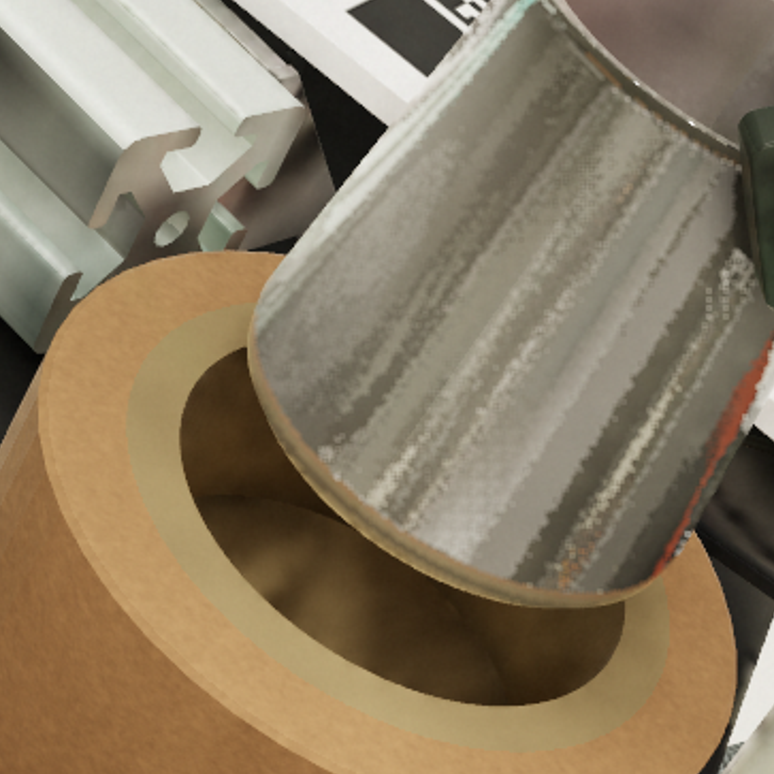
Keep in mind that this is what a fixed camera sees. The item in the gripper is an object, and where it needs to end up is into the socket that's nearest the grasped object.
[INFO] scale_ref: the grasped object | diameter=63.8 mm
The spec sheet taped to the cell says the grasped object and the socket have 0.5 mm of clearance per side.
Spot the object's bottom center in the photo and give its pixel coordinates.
(453, 450)
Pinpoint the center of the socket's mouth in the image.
(411, 511)
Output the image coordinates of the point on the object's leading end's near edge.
(381, 559)
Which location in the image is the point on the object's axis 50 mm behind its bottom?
(648, 151)
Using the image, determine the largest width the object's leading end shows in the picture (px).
443 px
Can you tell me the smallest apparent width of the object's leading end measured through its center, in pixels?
240 px
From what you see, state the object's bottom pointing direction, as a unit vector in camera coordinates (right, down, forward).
[-0.49, 0.67, 0.56]
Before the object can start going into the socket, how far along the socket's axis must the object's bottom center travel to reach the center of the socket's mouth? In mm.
6.9 mm
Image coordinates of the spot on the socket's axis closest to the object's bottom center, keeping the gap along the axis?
(435, 475)
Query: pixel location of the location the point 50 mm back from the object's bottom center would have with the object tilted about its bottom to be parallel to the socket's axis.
(648, 156)
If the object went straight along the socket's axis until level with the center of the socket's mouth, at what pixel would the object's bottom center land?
(429, 486)
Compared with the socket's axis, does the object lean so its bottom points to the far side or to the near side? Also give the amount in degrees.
near side, 1 degree
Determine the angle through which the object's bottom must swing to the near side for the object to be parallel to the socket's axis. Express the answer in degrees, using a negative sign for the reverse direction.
-1
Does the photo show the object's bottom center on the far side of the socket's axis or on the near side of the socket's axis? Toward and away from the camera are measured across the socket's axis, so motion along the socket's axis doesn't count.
far side
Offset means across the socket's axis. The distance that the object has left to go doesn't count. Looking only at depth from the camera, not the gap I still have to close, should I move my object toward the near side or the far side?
Toward the near side.
